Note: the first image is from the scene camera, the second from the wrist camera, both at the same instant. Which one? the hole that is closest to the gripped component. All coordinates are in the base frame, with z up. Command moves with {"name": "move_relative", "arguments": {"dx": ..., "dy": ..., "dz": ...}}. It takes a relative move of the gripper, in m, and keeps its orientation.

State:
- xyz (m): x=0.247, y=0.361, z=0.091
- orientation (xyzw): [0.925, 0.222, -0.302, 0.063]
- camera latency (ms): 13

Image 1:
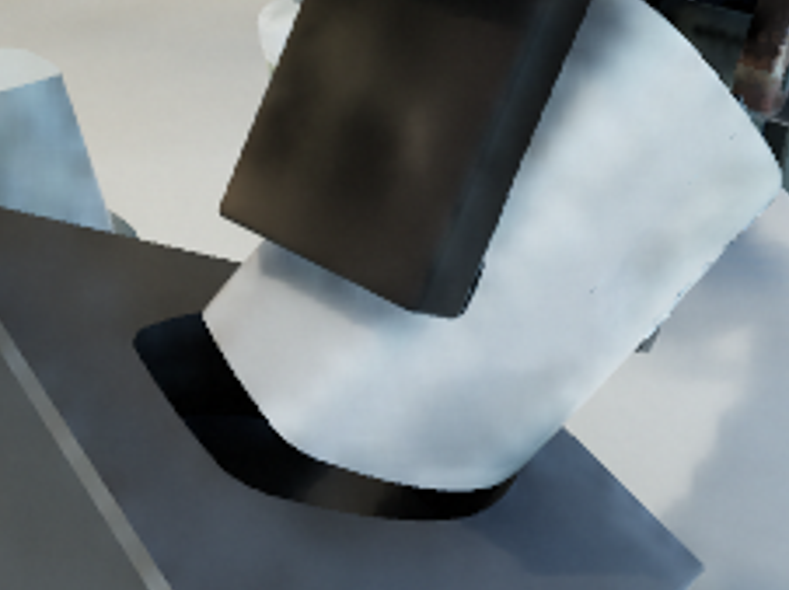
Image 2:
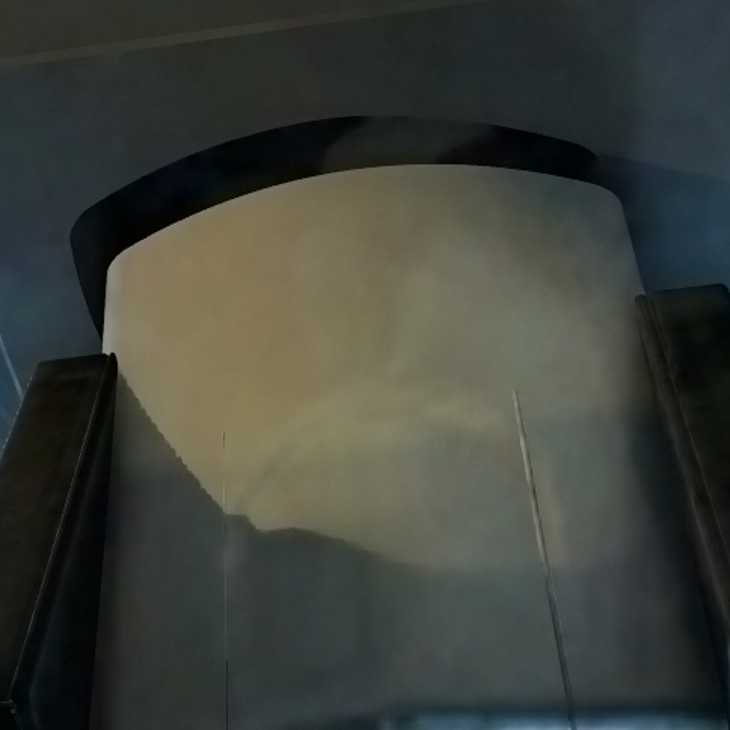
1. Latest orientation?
[0.925, 0.222, -0.302, 0.063]
